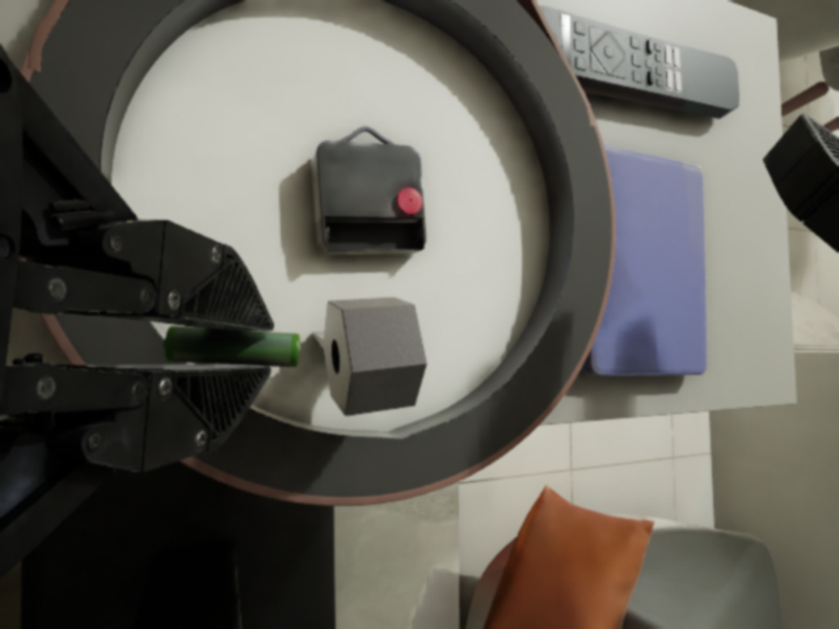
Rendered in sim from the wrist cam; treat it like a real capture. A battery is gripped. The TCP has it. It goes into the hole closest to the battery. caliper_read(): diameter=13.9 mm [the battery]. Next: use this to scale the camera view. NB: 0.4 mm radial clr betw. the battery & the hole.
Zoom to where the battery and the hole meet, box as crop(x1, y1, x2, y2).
crop(200, 190, 420, 410)
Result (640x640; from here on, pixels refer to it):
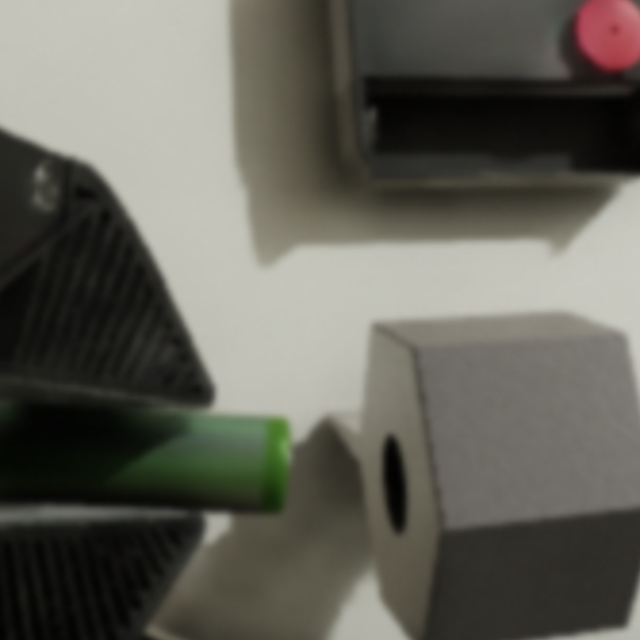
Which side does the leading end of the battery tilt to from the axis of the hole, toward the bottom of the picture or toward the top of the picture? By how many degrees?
9° down
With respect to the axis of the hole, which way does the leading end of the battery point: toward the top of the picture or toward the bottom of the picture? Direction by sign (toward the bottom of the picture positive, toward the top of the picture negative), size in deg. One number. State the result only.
9
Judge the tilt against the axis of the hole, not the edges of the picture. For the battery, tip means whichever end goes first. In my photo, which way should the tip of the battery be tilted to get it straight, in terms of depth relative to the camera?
Away from the camera
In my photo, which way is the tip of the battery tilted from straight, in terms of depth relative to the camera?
Toward the camera
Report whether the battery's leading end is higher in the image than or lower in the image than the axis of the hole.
higher
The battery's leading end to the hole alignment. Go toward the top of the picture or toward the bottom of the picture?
down
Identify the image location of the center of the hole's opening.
(394, 484)
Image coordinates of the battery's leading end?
(288, 466)
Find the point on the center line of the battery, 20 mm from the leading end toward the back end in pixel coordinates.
(138, 458)
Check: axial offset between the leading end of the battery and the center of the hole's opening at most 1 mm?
no
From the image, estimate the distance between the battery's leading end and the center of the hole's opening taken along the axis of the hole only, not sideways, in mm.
14.7
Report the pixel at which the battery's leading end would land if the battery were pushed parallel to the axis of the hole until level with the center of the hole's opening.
(392, 456)
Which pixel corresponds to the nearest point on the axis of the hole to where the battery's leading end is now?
(291, 494)
